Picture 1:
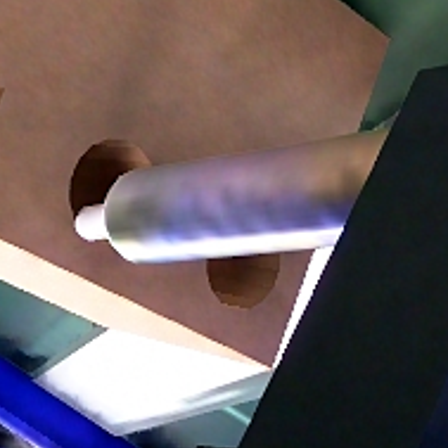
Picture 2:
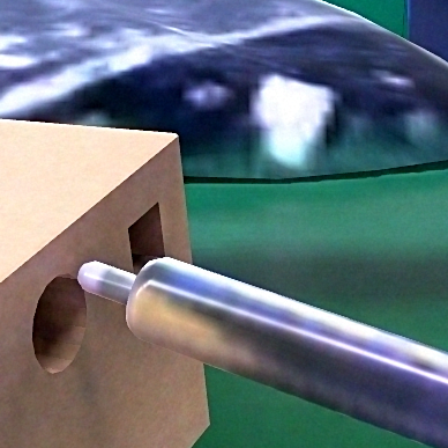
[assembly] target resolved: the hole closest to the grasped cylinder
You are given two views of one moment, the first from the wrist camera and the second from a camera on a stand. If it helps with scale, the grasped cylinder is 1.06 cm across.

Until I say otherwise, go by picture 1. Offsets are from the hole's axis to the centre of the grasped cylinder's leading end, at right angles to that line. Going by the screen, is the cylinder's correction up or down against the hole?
The correction is up on the screen.
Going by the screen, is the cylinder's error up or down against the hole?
The error is down on the screen.
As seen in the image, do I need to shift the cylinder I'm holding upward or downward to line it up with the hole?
upward
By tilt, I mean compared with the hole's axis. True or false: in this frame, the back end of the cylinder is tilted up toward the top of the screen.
True
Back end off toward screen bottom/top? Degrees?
Toward screen top, 10.1°
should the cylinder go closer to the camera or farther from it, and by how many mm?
farther from the camera, 5.2 mm
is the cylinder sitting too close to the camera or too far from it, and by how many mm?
too close to the camera, 5.2 mm
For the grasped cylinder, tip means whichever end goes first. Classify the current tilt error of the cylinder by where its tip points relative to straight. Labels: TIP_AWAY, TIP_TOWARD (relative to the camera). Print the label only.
TIP_TOWARD
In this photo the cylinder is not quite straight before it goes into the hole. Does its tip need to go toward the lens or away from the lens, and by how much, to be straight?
Away from the lens, 4.3°
